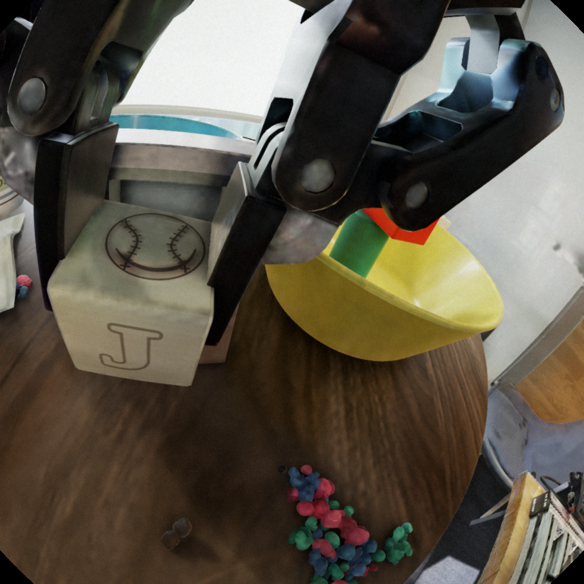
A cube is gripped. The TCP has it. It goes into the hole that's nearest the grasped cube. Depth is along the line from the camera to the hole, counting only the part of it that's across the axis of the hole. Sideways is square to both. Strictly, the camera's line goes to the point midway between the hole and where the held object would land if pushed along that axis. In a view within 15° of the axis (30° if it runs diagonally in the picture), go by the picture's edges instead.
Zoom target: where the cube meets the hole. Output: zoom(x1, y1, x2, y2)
zoom(60, 50, 370, 360)
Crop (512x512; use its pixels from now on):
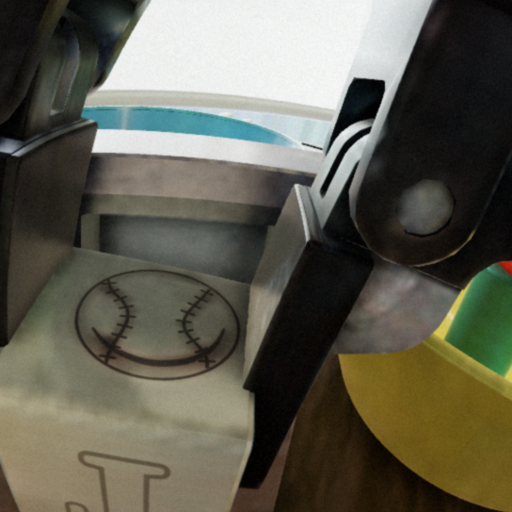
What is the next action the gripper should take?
Tilt the cube's rear end 7° right and 4° to the near side, pivoting on its leading end. Turn it 6° counterclockwise, as seen from its rear end. Shift the cube 3.5 mm right and 3.2 mm to the near side. Then slide it straight in.
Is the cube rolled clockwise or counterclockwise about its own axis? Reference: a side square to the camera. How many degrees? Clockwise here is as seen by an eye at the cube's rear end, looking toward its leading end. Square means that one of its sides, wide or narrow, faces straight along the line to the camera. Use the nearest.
Counterclockwise, 8°
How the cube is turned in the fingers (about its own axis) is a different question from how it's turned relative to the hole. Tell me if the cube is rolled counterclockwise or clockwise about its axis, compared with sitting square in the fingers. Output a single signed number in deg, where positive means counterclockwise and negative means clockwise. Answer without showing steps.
3
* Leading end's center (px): (151, 338)
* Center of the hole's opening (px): (175, 307)
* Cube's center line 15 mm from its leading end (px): (132, 405)
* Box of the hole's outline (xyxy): [81, 213, 285, 381]
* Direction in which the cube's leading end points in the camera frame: [-0.18, -0.72, 0.66]
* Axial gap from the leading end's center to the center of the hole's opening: 5.1 mm
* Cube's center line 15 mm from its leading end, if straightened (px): (145, 401)
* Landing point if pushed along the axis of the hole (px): (153, 321)
